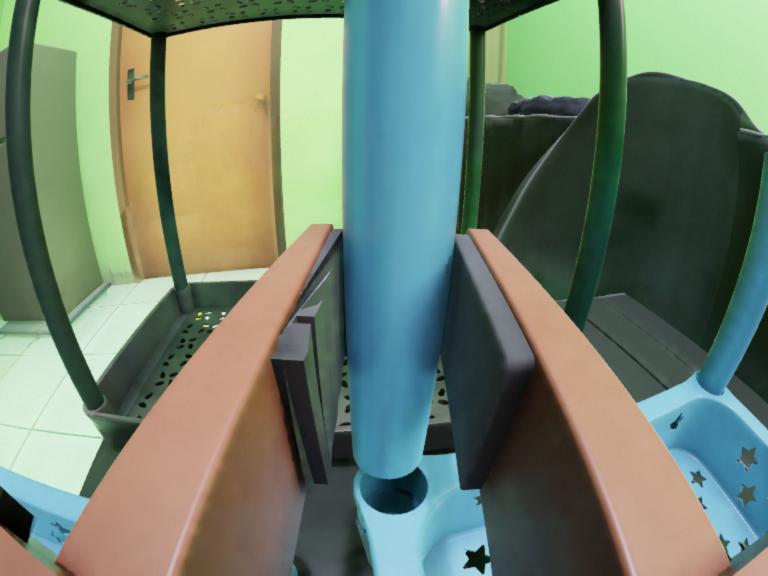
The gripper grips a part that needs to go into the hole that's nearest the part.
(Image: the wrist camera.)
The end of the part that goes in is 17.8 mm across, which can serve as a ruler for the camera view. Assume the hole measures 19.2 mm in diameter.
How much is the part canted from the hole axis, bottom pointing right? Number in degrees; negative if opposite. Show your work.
Bottom at (387, 454)
50 mm back along its center line: (397, 267)
If it were straight, that would be at (396, 273)
The difference has a component of 0.3 px right
At about 5.73 px/mm, that's 0.3 / 5.73 = 0.1 mm
Its top leans asin(0.1 / 50) = 0° that way
So: 0

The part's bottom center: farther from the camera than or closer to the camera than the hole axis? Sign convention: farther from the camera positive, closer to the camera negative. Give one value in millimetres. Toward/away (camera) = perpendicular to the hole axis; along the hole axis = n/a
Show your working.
Bottom at (387, 454), hole at (393, 485)
Gap along the axis ≈ 14.4 mm
Pushed straight in, it lands at (385, 482)
Its miss has a component of 1.9 px farther from the camera
Scale that way ≈ 2.84 px/mm
Offset = 1.9 / 2.84 = 0.7 mm
So: 0.7

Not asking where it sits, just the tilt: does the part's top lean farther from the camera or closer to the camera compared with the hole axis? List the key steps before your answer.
If it were straight, the part would be seen about 36° from end-on
It's seen about 40° from end-on
Its top leans 40 - 36 = 4° farther from the camera, so its bottom points closer to the camera
So: Farther

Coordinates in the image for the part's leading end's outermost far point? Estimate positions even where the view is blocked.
(389, 430)

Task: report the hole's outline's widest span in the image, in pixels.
68 px

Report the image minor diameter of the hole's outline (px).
55 px

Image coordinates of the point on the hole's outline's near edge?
(391, 514)

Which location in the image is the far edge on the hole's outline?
(395, 458)

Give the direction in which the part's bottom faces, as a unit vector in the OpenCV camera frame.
[-0.03, 0.93, 0.38]

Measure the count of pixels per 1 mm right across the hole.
3.5
